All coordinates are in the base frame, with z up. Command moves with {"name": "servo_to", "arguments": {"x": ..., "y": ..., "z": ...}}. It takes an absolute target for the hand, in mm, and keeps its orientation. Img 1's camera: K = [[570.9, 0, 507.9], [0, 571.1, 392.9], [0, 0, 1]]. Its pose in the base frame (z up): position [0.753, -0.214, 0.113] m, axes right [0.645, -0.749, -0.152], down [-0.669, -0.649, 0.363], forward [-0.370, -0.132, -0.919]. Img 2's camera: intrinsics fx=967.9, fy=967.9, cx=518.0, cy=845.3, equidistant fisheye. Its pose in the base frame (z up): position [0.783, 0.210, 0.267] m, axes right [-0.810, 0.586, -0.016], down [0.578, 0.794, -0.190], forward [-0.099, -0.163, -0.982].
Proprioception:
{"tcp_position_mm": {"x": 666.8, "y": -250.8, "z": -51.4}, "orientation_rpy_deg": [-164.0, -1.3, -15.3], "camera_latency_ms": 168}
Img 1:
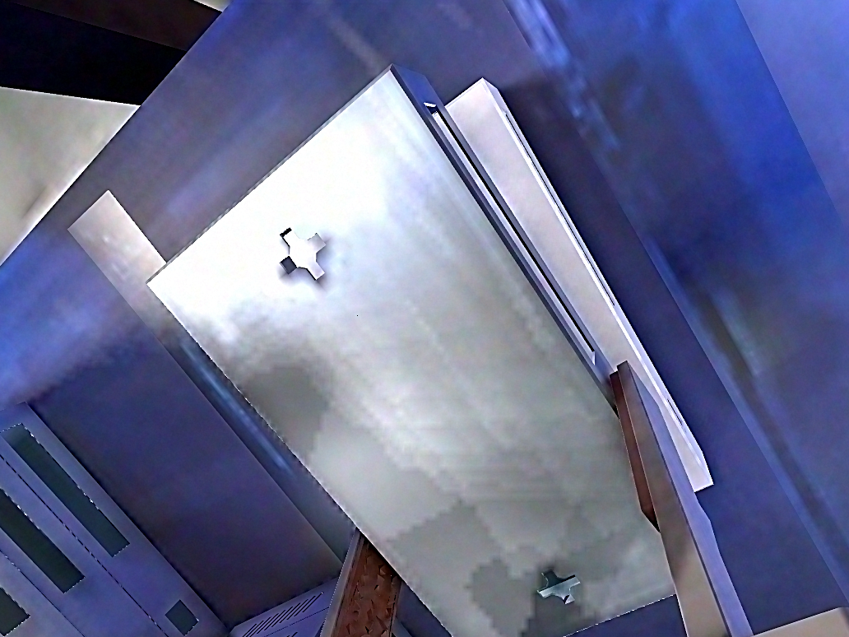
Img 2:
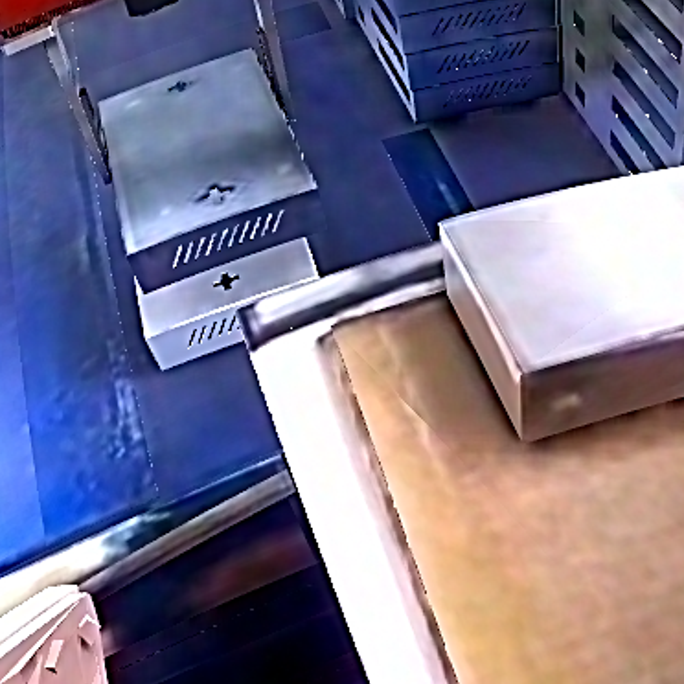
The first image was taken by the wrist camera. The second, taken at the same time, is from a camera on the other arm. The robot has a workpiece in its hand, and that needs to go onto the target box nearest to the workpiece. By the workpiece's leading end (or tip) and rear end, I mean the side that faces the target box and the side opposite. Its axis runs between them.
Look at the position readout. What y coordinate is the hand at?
-250.8 mm
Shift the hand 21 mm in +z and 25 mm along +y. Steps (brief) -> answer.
Now at {"x": 666.8, "y": -250.8, "z": -51.4}
Move by {"x": 0.0, "y": 25.0, "z": 21.0}
x: 666.8 + 0.0 = 666.8
y: -250.8 + 25.0 = -225.8
z: -51.4 + 21.0 = -30.4
Answer: {"name": "servo_to", "arguments": {"x": 666.8, "y": -225.8, "z": -30.4}}
